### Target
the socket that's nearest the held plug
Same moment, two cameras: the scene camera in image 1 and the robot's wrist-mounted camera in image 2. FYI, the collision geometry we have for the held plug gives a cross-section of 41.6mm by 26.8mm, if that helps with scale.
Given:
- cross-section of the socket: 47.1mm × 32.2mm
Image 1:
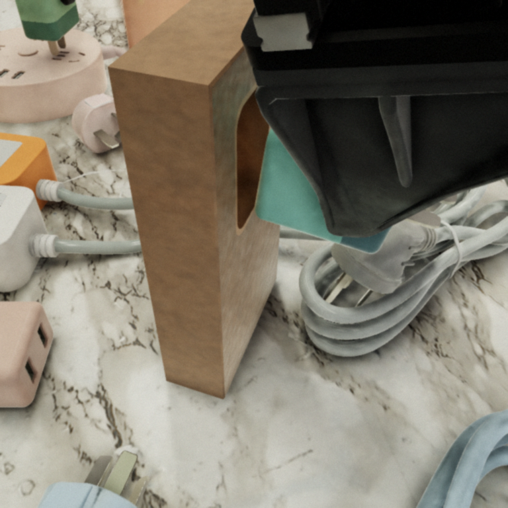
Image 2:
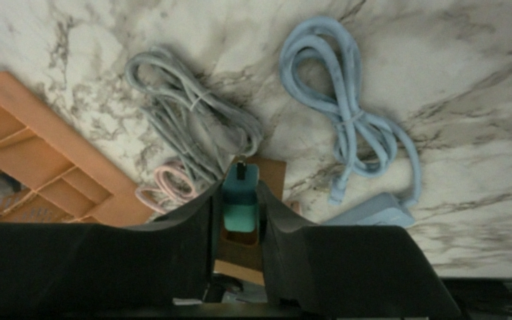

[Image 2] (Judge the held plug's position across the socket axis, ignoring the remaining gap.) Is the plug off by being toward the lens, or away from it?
Away from the lens, 2 mm.

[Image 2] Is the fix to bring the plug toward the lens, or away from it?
Toward the lens, 2 mm.

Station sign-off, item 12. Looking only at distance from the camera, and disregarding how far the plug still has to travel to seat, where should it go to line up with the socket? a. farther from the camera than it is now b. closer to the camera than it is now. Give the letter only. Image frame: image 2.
b

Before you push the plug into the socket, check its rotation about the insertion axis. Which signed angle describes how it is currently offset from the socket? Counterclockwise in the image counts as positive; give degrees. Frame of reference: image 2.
+8.7°

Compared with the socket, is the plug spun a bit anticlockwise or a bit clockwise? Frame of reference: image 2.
anticlockwise

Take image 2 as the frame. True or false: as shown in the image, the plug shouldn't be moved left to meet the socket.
True

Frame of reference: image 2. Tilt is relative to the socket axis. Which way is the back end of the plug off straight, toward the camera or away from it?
Away from the camera, by 8.9°.

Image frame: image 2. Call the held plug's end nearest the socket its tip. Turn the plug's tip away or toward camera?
away

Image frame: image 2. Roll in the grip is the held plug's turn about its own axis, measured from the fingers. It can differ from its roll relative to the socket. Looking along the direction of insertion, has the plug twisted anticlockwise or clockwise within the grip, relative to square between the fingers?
clockwise

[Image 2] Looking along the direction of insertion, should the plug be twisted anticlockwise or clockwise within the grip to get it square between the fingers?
anticlockwise
